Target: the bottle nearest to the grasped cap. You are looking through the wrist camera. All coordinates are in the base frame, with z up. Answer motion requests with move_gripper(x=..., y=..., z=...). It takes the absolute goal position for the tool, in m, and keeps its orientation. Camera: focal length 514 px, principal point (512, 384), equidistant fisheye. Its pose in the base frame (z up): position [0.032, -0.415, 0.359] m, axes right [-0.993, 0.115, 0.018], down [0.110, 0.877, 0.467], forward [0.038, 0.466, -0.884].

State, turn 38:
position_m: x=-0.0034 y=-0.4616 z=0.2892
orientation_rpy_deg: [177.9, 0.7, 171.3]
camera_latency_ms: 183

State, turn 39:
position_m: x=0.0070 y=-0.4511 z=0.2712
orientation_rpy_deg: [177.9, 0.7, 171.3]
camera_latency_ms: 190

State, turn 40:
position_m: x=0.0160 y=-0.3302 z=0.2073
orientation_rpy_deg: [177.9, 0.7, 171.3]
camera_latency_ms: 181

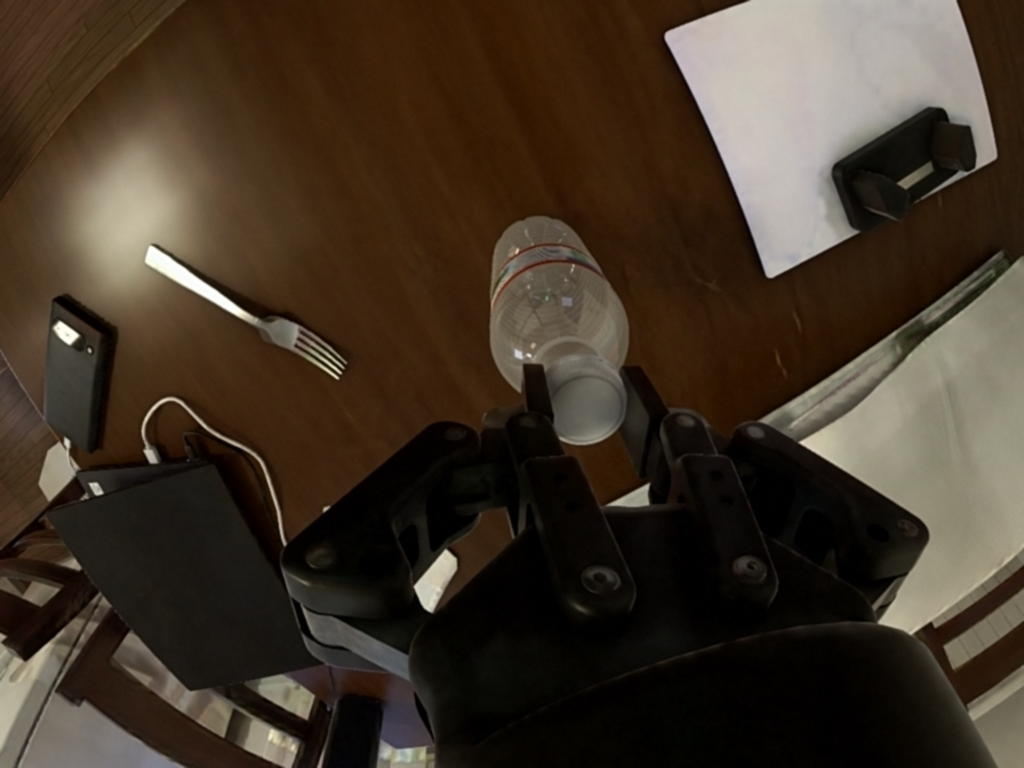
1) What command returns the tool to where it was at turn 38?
move_gripper(x=-0.0034, y=-0.4616, z=0.2892)
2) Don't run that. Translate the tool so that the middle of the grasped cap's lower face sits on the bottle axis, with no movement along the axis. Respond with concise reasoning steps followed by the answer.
Now at x=0.0160 y=-0.3302 z=0.2073
Move by x=0.0010 y=0.0058 z=0.0000
x: 0.0160 + 0.0010 = 0.0170
y: -0.3302 + 0.0058 = -0.3244
z: 0.2073 + 0.0000 = 0.2073
So: move_gripper(x=0.0170, y=-0.3244, z=0.2073)
